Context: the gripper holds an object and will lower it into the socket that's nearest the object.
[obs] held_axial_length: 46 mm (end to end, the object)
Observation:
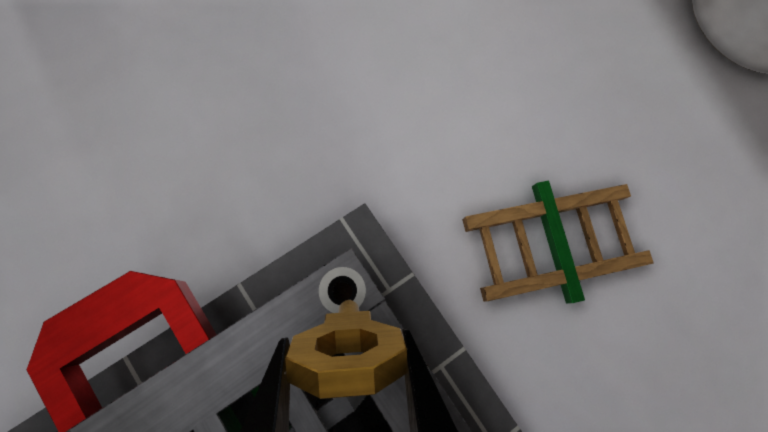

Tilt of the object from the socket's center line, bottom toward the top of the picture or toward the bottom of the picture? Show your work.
Bottom at (349, 305)
30 mm back along its center line: (347, 349)
If it were straight, that would be at (350, 303)
The difference has a component of 46.3 px toward the bottom of the picture
At about 4.41 px/mm, that's 46.3 / 4.41 = 10.5 mm
Its upper end leans asin(10.5 / 30) = 20° that way, so its bottom points toward the top of the picture
Answer: up
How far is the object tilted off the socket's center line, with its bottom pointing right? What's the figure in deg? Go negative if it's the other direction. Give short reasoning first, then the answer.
Bottom at (349, 305)
30 mm back along its center line: (347, 349)
If it were straight, that would be at (350, 303)
The difference has a component of 1.5 px left
At about 4.29 px/mm, that's 1.5 / 4.29 = 0.3 mm
Its upper end leans asin(0.3 / 30) = 1° that way, so its bottom points right
Answer: +1
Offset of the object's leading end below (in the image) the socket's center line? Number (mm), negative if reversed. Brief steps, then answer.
Bottom at (349, 305), socket at (342, 290)
Gap along the axis ≈ 7.9 mm
Pushed straight in, it lands at (348, 305)
Its miss has a component of 15.3 px toward the bottom of the picture
Scale that way ≈ 3.19 px/mm
Offset = 15.3 / 3.19 = 4.8 mm
Answer: +4.8
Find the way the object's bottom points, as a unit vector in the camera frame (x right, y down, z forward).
[-0.07, -0.14, 0.99]
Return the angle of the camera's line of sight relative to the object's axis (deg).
20
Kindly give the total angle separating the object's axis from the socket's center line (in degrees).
21
